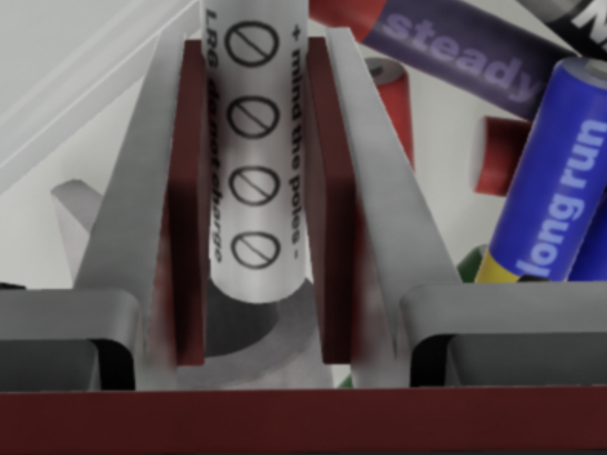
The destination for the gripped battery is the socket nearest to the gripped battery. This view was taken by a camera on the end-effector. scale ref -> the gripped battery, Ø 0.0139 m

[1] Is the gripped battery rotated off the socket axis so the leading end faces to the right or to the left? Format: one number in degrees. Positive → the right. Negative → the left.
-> -7

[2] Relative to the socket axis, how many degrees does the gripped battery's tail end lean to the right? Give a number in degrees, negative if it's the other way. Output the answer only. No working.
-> +7

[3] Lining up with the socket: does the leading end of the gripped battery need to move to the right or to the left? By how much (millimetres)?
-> left, 7.2 mm

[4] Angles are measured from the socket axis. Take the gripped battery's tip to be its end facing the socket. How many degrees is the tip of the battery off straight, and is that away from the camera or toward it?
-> 3°, away from the camera

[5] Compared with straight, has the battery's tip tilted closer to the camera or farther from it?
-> Farther from the camera.

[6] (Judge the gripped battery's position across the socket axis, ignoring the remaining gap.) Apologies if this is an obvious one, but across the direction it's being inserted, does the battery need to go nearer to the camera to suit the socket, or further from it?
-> further

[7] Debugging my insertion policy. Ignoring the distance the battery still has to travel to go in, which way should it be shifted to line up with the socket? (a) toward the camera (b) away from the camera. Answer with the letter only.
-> b
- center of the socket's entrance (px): (214, 315)
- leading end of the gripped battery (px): (258, 284)
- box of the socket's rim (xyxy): [149, 277, 280, 357]
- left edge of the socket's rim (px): (149, 326)
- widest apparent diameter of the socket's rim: 133 px
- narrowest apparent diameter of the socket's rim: 78 px
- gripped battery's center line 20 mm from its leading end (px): (256, 166)
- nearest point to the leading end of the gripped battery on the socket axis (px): (210, 290)
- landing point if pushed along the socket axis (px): (262, 310)
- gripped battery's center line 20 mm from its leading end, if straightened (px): (239, 165)
